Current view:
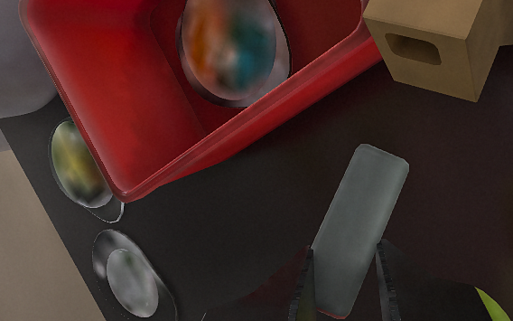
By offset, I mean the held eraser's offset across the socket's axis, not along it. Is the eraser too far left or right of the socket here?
right

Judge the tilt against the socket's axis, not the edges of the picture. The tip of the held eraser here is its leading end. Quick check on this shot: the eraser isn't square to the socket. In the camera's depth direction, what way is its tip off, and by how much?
Away from the camera, 4°

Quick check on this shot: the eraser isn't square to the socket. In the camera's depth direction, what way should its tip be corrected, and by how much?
Toward the camera, 4°

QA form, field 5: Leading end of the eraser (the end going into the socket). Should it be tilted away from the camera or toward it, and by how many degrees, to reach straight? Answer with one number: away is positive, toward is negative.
-4°

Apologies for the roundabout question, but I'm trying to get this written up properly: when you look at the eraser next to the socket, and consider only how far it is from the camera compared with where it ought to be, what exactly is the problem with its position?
It's too close to the camera
